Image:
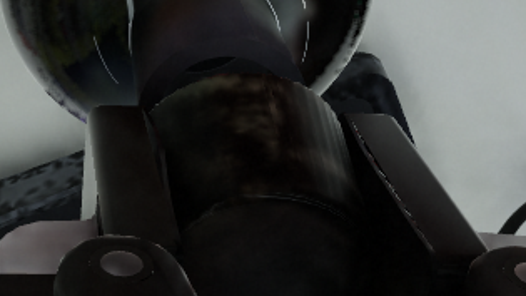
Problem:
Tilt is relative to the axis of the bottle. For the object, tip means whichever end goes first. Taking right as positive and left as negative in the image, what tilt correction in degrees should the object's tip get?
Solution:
-2°
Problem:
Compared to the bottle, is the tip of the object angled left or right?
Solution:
Right.
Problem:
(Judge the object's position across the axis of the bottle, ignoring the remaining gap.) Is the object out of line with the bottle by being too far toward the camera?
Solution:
No
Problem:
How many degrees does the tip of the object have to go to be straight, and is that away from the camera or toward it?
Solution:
9°, away from the camera
